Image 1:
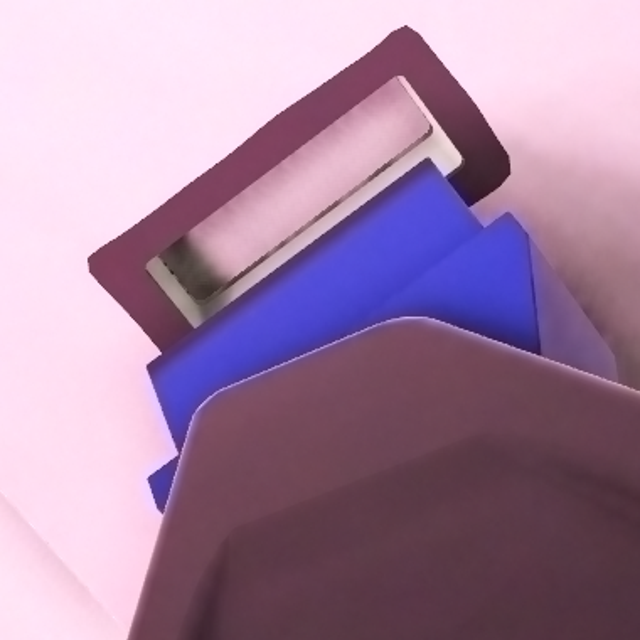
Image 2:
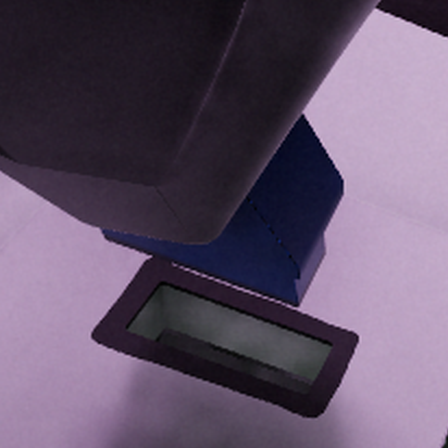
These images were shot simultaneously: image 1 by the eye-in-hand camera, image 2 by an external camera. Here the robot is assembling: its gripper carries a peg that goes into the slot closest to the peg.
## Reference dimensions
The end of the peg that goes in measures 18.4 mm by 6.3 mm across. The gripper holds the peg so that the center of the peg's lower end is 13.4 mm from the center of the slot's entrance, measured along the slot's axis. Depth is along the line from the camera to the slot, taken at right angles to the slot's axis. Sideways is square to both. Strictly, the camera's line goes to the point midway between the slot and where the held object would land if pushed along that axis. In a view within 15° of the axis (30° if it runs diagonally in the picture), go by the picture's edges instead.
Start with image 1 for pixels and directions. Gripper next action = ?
Swing the peg's back end 14° toward the viewer, pivoting on its leading end. Move the peg 1.7 mm to the right. Then guide it straight in.
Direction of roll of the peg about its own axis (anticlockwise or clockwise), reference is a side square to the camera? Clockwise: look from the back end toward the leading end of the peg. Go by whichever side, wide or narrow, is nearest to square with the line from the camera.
Anticlockwise
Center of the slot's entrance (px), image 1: (306, 214)
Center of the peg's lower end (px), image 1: (318, 299)
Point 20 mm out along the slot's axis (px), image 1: (369, 326)
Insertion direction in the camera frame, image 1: [-0.17, -0.23, 0.96]
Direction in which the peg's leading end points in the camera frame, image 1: [-0.29, -0.43, 0.86]
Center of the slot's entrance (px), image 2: (232, 336)
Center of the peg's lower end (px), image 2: (218, 246)
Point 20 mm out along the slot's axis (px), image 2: (234, 206)
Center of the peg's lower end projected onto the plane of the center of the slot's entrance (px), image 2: (218, 329)
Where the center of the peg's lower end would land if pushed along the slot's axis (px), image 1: (282, 228)
